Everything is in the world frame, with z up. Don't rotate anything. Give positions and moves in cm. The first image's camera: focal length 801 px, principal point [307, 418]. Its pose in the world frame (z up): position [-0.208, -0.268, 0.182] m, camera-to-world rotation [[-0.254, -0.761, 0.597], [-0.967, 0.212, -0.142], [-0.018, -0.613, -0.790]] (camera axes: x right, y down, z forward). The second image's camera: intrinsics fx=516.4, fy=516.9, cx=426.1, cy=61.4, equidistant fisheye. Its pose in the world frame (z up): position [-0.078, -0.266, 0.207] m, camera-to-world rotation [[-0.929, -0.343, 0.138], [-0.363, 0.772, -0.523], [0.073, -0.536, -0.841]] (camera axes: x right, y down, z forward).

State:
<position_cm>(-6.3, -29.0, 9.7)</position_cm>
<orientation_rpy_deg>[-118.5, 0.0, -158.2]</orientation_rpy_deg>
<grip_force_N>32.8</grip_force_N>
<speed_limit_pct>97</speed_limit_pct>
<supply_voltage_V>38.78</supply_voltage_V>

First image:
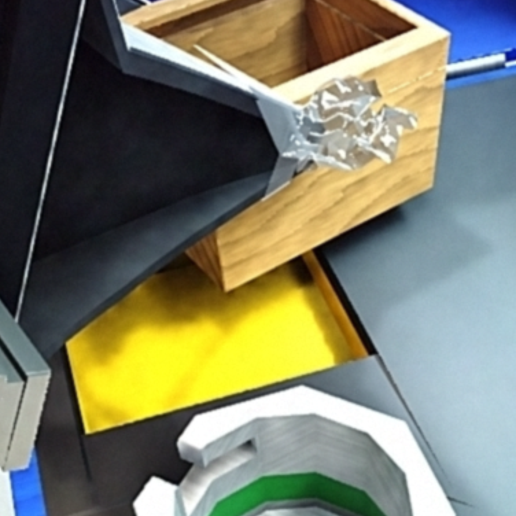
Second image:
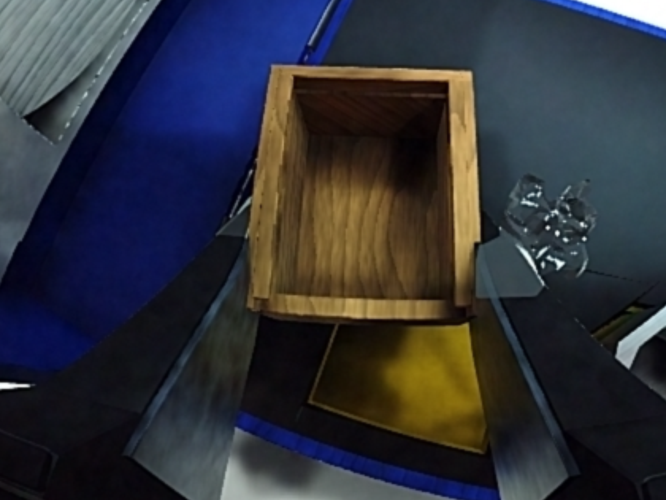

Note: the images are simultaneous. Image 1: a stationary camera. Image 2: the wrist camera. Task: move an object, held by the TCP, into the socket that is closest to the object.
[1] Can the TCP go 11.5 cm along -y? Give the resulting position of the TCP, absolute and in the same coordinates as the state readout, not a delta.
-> (-6.3, -40.5, 9.7)
